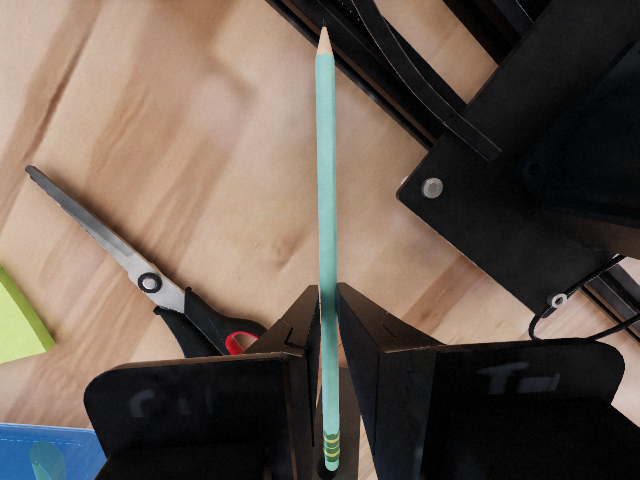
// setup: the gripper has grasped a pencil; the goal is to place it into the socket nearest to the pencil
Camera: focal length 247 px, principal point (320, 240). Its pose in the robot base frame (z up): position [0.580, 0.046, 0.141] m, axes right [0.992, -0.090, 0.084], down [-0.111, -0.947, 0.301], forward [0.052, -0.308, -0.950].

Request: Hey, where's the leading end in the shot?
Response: (331, 465)

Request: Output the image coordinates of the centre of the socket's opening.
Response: (326, 468)

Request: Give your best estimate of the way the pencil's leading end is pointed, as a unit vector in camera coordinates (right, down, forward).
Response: [0.02, 0.99, 0.12]

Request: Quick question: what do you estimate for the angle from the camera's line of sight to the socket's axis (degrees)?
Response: 30 degrees

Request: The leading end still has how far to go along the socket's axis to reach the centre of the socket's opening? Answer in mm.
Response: 2.8 mm

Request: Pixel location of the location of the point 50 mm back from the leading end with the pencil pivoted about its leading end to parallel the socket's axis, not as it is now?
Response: (333, 381)

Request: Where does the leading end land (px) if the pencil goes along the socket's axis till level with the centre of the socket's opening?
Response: (331, 469)

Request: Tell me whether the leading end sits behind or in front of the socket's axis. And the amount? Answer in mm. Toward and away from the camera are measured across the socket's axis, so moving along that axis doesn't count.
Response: in front, 0.3 mm

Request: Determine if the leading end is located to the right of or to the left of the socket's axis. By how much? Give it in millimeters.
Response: right, 2.3 mm

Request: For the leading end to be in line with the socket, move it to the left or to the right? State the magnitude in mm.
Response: left, 2.3 mm

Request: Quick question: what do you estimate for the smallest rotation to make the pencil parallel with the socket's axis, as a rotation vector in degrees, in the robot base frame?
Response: [11, -1, 0]

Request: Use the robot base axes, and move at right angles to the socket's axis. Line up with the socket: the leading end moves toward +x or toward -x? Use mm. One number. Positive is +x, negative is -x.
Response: -2.2

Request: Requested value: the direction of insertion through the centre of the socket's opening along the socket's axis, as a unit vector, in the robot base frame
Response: [-0.09, -1.00, 0.00]

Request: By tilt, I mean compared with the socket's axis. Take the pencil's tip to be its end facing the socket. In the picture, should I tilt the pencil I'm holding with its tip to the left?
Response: Yes

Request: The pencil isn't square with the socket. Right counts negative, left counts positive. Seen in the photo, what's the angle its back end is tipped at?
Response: 2°

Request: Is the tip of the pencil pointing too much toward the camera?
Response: Yes

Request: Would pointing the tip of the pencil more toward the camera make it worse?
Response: Yes
